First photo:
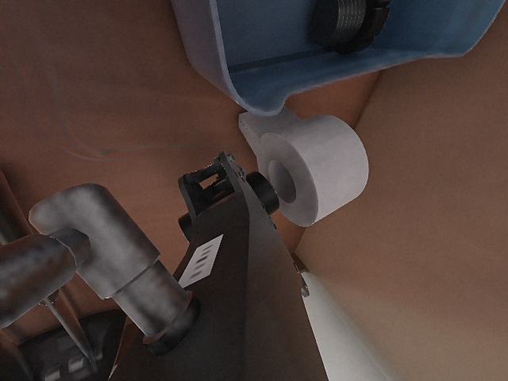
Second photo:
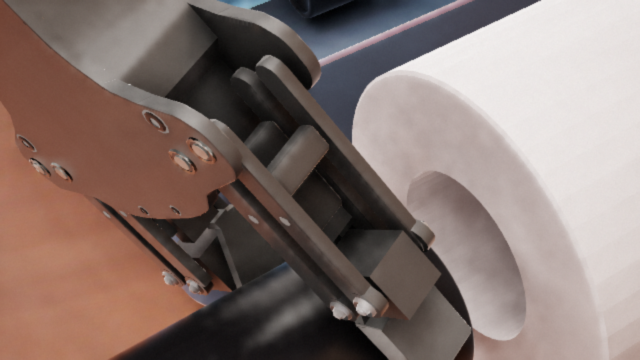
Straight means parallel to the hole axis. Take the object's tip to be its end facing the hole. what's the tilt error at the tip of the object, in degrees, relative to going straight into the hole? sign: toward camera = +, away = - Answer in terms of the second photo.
-7°

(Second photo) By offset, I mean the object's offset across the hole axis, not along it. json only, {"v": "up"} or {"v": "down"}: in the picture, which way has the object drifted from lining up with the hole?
{"v": "down"}
